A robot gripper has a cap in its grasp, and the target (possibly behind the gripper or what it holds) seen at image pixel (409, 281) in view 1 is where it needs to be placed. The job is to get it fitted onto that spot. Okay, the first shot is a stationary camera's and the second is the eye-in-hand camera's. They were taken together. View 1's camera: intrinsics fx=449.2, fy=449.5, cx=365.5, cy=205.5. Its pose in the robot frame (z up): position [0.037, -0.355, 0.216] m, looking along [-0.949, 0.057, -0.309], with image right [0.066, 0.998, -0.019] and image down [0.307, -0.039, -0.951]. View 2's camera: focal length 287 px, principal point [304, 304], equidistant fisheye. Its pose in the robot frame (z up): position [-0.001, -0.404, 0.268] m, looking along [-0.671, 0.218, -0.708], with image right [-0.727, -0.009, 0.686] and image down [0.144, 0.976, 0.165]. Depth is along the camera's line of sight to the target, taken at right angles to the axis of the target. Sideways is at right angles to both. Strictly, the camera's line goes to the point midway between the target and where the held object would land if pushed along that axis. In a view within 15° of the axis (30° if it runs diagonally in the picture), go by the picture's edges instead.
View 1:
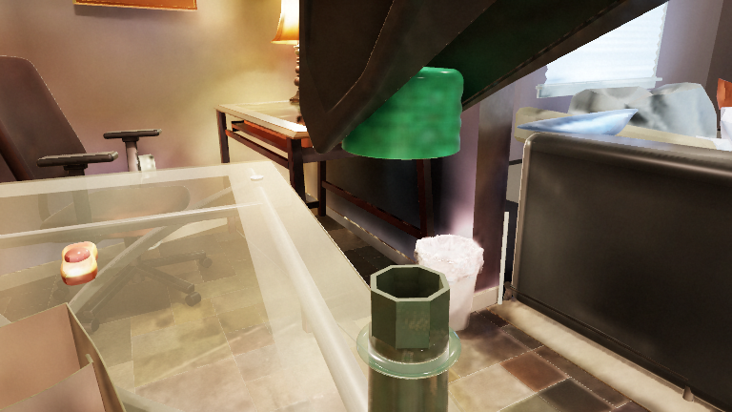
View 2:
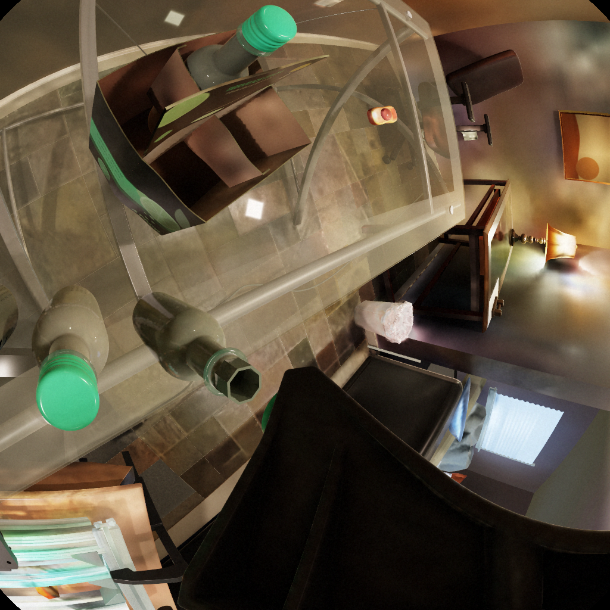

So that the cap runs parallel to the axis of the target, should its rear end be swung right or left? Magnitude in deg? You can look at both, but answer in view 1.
Left, 1°
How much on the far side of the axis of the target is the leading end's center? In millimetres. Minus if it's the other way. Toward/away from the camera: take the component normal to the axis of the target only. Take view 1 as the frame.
-2.2
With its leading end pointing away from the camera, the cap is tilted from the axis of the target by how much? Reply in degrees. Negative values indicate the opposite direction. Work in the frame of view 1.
-1
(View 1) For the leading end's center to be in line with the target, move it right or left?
Right
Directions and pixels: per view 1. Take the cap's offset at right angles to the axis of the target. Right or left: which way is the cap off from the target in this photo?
It's off to the left.
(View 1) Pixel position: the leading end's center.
[400, 148]
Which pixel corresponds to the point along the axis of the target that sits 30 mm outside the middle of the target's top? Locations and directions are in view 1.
[410, 161]
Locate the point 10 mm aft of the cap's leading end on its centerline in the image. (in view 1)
[401, 101]
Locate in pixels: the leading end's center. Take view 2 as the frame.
[288, 413]
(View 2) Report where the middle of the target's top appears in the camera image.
[245, 385]
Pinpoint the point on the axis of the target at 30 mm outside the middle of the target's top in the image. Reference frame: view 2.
[286, 413]
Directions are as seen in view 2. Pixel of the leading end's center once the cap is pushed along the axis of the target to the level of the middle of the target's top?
[241, 381]
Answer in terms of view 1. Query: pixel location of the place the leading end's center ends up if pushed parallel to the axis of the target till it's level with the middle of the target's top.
[399, 285]
